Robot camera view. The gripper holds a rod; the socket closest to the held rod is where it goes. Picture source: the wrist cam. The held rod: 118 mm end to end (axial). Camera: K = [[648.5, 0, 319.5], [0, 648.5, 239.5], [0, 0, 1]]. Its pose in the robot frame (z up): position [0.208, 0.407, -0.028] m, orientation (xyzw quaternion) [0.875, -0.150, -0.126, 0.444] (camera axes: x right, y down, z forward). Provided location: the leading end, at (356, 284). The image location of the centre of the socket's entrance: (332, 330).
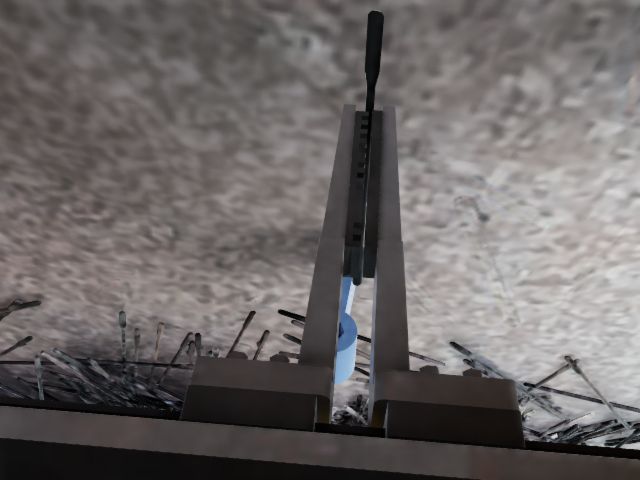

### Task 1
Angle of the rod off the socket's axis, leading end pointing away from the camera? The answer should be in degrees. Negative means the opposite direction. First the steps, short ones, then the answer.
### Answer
Leading end at (356, 284)
50 mm back along its center line: (363, 196)
If it were straight, that would be at (362, 205)
The difference has a component of 10.2 px further from the camera
At about 2.33 px/mm, that's 10.2 / 2.33 = 4.4 mm
Its tail end leans asin(4.4 / 50) = 5° that way, so its leading end points nearer to the camera
So: -5
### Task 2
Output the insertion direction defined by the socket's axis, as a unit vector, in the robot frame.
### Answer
[-0.37, -0.93, 0.00]
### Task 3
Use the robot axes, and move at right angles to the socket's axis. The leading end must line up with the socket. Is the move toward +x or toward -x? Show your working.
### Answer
Move to the right ≈ -8.7 mm, along [0.93, -0.37, -0.02]
Move further from the camera ≈ -9.5 mm, along [-0.02, 0.01, -1.00]
x: -8.7 × 0.93 + -9.5 × -0.02 = -7.9 mm
So: -x
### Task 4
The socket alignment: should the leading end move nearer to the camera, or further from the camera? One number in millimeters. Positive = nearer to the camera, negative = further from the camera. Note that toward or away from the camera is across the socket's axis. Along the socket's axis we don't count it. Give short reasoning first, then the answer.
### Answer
Leading end at (356, 284), socket at (332, 330)
Gap along the axis ≈ 22.0 mm
Pushed straight in, it lands at (354, 311)
Its miss has a component of 20.1 px further from the camera
Scale that way ≈ 2.12 px/mm
Offset = 20.1 / 2.12 = 9.5 mm
So: 9.5
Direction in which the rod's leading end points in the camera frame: [0.00, 0.65, 0.76]
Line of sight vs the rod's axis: 36°
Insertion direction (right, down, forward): [0.01, 0.58, 0.82]
